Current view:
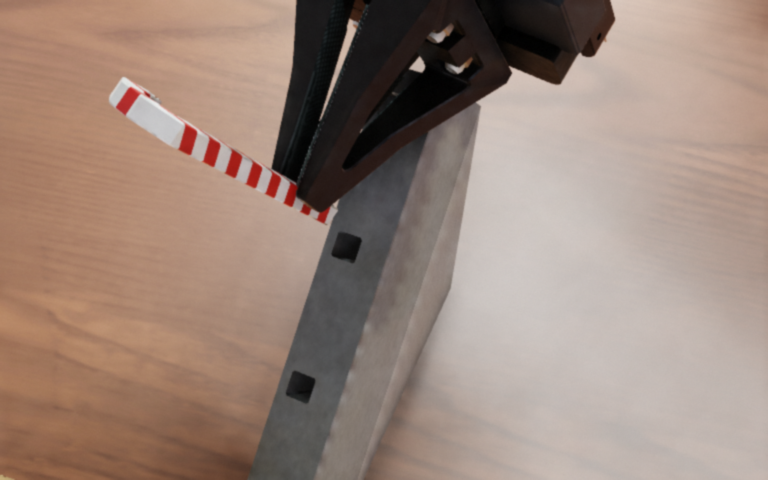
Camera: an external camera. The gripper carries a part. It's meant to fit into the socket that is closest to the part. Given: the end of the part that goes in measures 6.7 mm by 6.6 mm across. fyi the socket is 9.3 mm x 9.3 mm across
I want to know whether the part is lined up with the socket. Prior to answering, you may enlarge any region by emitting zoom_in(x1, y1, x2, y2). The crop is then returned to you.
zoom_in(260, 140, 390, 270)
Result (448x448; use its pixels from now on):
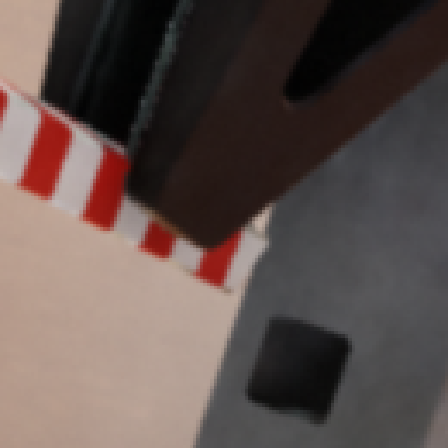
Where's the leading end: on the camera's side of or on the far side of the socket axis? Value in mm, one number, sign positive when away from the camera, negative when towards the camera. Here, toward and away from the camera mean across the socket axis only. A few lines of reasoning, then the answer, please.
Leading end at (229, 250), socket at (298, 369)
Gap along the axis ≈ 23.9 mm
Pushed straight in, it lands at (325, 276)
Its miss has a component of 4.7 px towards the camera
Scale that way ≈ 9.17 px/mm
Offset = 4.7 / 9.17 = 0.5 mm
=> -0.5
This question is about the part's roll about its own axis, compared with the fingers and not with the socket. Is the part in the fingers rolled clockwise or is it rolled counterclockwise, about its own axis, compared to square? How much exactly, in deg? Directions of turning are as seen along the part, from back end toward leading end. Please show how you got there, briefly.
Across its leading end, its midline runs from (209, 279) to (249, 221)
Square in the fingers, that would run from (212, 281) to (246, 219)
So it's rolled about 8° clockwise
=> Clockwise, 8°
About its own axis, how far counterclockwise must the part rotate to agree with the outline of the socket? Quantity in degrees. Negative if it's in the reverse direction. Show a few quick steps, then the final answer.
Across its leading end, its midline runs from (209, 279) to (249, 221)
Matched to the socket, that would run from (216, 283) to (241, 217)
So it's rolled about 16° clockwise
=> 16
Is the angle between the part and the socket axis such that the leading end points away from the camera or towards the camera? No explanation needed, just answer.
Towards
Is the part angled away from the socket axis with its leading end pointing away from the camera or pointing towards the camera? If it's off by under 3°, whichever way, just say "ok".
Towards
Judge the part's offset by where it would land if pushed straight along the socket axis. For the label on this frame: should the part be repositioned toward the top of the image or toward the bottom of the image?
Bottom
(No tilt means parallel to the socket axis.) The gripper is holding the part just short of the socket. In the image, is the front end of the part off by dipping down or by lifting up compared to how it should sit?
down
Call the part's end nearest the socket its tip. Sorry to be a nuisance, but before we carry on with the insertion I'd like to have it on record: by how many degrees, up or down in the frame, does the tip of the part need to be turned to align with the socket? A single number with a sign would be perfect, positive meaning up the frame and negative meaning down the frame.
+7°
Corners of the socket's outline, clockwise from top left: (272, 311), (353, 339), (324, 427), (243, 398)
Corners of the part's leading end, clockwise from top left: (225, 203), (274, 240), (233, 297), (185, 260)
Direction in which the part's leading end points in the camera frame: [0.39, 0.21, 0.90]
